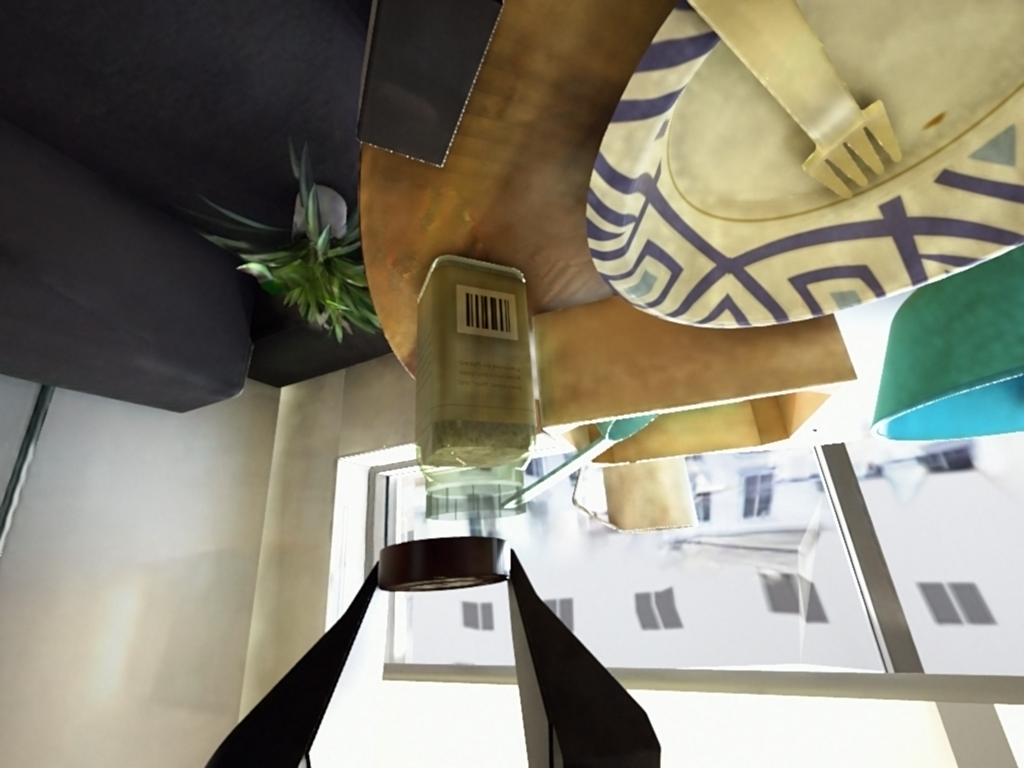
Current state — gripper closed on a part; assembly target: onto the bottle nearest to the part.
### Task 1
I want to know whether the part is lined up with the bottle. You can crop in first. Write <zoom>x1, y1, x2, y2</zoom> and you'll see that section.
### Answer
<zoom>260, 350, 610, 700</zoom>
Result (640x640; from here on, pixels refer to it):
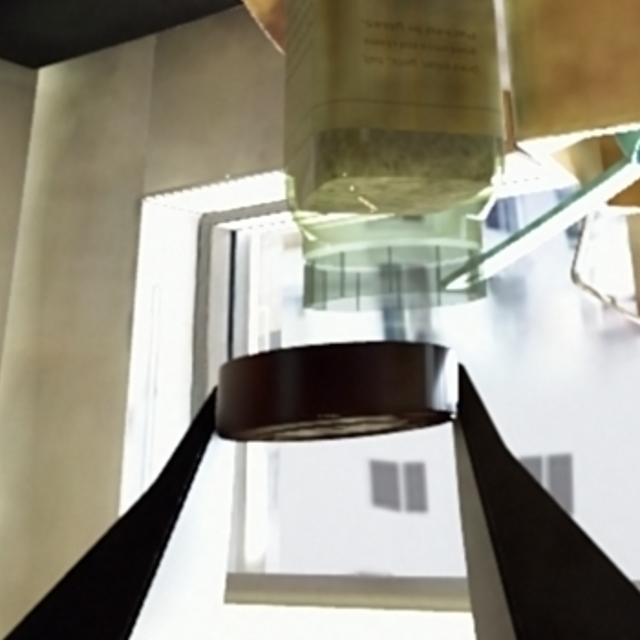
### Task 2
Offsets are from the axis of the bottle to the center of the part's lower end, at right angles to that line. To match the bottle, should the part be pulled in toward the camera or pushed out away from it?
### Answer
Pushed out
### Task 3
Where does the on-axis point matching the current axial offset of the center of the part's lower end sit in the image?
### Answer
(397, 360)
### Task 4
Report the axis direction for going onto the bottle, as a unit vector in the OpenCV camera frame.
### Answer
[-0.06, -0.93, 0.36]
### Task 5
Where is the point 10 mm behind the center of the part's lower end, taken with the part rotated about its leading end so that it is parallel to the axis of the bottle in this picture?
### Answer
(340, 418)
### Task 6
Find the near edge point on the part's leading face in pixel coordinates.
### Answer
(334, 341)
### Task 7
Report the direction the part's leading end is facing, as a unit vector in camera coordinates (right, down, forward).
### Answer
[-0.08, -0.88, 0.47]
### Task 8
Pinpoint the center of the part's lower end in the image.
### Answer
(339, 362)
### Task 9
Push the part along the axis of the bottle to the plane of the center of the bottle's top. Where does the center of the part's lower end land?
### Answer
(339, 300)
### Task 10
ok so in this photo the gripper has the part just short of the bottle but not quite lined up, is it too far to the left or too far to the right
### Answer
too far to the left
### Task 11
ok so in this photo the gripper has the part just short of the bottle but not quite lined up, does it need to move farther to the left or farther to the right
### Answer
farther to the right
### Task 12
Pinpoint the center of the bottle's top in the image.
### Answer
(395, 302)
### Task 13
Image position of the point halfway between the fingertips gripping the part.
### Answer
(347, 399)
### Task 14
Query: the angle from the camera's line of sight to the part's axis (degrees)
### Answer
81.4
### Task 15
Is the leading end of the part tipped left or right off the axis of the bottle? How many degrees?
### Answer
0.7 degrees left
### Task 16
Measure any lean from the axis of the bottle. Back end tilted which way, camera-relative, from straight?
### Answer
Toward the camera.
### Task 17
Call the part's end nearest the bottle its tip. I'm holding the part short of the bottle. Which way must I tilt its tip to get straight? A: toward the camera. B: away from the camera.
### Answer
A
